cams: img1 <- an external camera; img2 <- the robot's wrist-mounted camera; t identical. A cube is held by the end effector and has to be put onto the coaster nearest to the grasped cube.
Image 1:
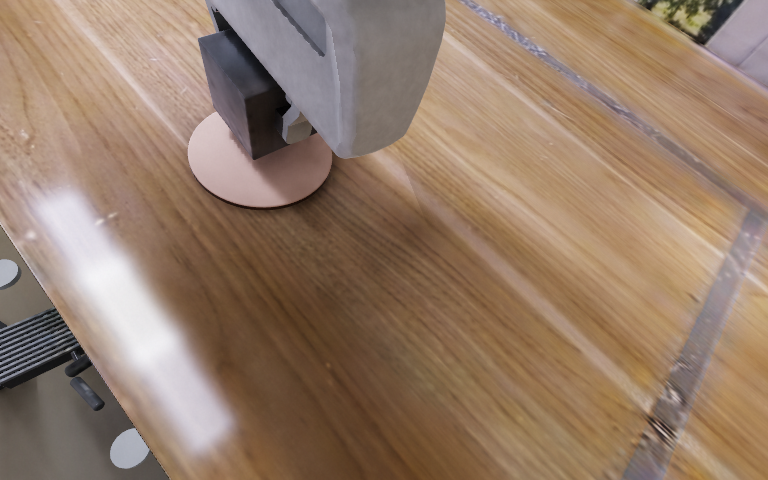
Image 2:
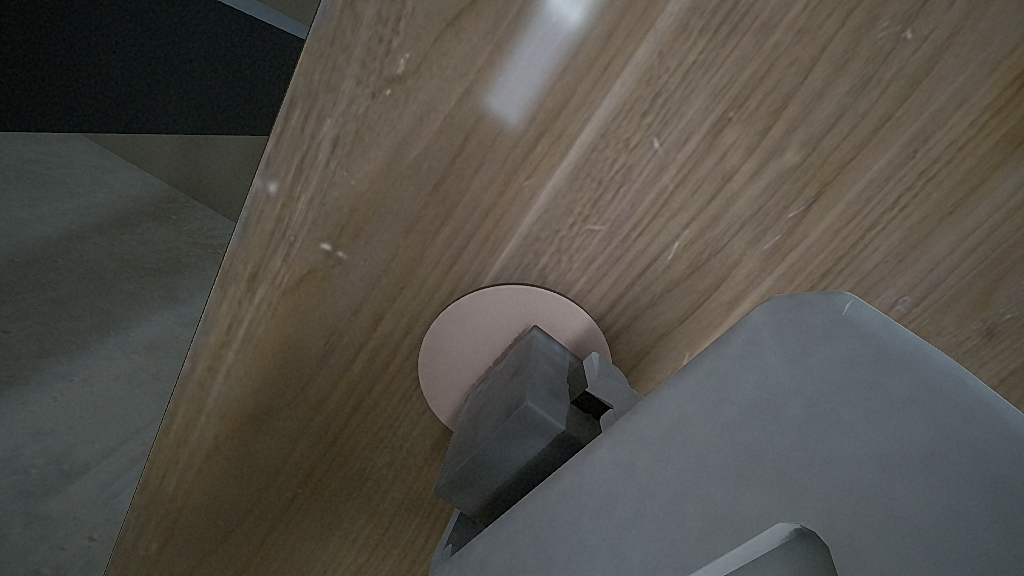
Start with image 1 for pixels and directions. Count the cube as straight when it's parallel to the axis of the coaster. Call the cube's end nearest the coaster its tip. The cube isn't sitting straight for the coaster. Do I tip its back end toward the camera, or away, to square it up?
Away

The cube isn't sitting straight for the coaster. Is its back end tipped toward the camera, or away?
Toward

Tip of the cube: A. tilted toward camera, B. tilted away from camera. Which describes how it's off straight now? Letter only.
B

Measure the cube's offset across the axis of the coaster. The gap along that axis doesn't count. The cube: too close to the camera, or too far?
Too far

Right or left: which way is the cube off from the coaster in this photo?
It's off to the right.

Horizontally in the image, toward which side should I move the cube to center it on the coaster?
The left.

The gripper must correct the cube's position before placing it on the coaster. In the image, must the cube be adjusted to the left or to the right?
To the left
